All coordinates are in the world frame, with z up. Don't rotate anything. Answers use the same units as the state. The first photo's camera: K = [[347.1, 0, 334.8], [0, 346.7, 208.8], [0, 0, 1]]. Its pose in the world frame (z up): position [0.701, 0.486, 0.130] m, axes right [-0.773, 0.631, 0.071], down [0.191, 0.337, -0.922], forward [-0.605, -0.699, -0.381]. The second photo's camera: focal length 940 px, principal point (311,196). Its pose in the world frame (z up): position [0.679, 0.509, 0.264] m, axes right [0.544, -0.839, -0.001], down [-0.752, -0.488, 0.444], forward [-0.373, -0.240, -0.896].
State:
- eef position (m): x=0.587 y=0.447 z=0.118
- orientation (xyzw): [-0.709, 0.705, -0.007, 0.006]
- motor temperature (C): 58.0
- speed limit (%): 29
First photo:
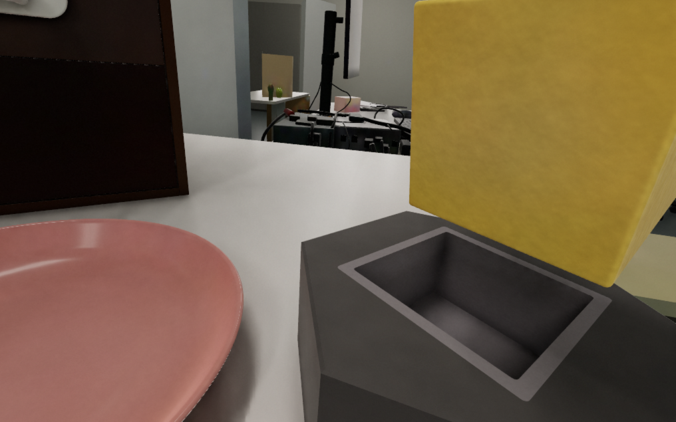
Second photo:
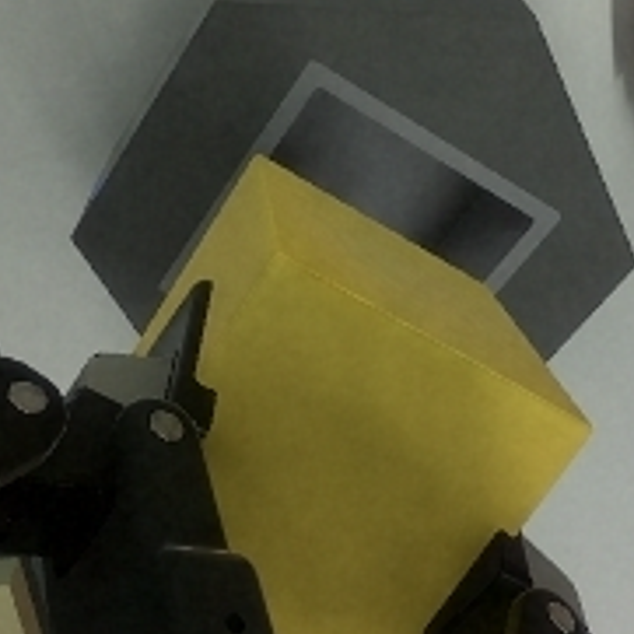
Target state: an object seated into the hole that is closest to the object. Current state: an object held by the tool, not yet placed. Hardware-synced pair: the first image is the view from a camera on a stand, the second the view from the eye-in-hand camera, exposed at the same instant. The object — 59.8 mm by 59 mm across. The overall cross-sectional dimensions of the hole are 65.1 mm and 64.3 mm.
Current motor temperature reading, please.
58.0 C

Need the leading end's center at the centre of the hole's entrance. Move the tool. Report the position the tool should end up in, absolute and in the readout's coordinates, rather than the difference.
x=0.594 y=0.436 z=0.082
